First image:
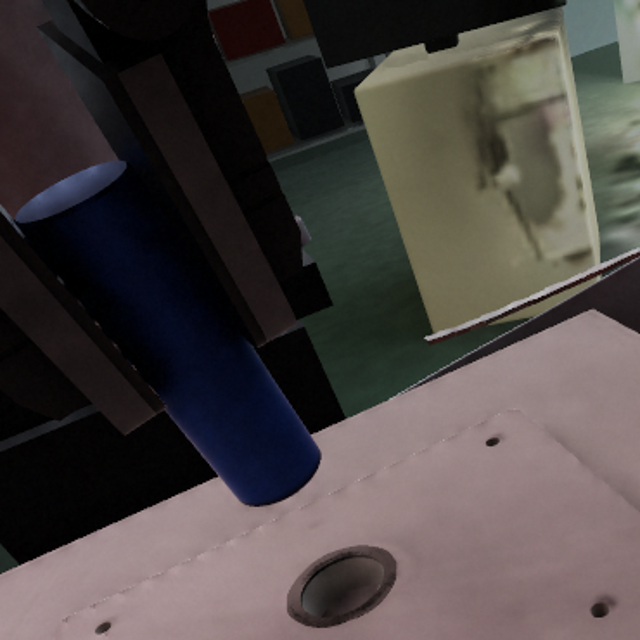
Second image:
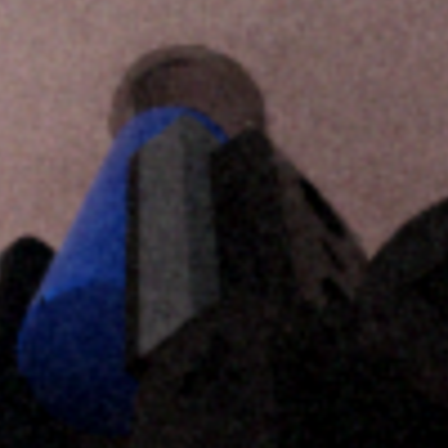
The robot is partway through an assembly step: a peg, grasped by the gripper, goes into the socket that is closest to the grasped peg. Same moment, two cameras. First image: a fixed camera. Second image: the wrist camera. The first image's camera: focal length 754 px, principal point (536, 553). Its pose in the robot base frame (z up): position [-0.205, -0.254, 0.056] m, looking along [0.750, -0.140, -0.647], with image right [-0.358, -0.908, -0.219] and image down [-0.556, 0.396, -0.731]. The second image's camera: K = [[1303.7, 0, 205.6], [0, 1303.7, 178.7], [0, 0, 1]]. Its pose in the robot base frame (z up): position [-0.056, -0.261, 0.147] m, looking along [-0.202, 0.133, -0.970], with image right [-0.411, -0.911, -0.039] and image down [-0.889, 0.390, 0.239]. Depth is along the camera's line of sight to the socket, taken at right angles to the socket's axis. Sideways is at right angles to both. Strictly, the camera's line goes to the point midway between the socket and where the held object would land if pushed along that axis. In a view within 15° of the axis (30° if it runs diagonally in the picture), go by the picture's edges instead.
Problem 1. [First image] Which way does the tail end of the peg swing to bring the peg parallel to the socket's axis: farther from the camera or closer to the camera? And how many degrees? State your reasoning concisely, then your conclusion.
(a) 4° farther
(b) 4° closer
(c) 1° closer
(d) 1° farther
If it were straight, the peg would be seen about 62° from end-on
It's seen about 58° from end-on
Its tail end leans 62 - 58 = 4° closer to the camera, so its leading end points farther from the camera
Answer: a
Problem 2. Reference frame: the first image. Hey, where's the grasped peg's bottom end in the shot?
(279, 474)
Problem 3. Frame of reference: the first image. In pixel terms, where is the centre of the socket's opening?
(342, 584)
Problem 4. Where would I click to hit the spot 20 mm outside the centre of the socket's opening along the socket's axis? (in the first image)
(298, 505)
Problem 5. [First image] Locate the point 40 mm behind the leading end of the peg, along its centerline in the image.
(122, 259)
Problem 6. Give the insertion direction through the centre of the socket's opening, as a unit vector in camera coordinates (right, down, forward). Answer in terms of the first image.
[0.22, 0.73, 0.65]
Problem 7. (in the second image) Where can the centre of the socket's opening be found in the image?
(188, 124)
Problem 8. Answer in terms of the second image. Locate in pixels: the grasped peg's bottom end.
(173, 166)
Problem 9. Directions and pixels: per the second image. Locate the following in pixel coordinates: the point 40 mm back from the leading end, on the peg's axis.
(122, 313)
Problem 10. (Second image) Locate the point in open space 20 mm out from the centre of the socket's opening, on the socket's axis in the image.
(180, 155)
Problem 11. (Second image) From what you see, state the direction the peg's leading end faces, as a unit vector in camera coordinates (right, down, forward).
[0.10, -0.35, 0.93]
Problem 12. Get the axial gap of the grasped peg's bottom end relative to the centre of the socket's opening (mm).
26.7 mm
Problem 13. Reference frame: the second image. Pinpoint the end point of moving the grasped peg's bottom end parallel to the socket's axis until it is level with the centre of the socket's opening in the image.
(185, 123)
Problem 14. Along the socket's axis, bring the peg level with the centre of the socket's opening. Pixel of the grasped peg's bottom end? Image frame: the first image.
(340, 584)
